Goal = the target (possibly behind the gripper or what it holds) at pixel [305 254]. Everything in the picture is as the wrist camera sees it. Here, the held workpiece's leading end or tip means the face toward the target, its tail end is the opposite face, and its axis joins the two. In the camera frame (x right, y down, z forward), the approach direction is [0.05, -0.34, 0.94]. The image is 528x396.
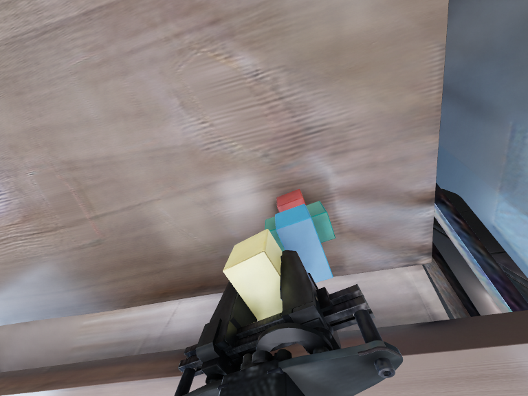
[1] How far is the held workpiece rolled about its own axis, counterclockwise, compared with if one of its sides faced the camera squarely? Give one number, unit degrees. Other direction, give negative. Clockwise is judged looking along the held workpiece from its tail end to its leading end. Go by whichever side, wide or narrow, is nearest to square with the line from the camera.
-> 33

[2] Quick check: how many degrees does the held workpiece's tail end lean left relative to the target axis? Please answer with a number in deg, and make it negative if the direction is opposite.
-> 2

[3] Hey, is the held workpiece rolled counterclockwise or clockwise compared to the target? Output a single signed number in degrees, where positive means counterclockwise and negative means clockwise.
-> 8

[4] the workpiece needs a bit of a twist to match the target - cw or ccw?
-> cw

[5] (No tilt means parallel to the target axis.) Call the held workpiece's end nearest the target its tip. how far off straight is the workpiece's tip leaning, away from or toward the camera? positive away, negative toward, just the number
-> +5°

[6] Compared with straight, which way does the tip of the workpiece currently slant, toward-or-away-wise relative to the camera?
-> Away from the camera

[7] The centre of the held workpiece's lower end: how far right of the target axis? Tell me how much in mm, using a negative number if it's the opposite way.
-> -26.7

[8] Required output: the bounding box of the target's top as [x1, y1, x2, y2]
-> [274, 216, 334, 287]

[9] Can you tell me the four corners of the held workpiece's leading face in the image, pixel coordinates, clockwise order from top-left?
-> (233, 245), (267, 227), (309, 294), (275, 307)

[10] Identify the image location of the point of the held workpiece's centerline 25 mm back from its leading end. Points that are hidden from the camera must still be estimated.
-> (270, 296)

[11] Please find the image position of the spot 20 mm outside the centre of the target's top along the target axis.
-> (310, 272)

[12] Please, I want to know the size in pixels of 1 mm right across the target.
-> 1.3

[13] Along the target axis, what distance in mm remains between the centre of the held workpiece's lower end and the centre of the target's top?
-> 16.2 mm

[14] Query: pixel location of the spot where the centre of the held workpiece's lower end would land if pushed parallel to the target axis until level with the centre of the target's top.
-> (272, 256)
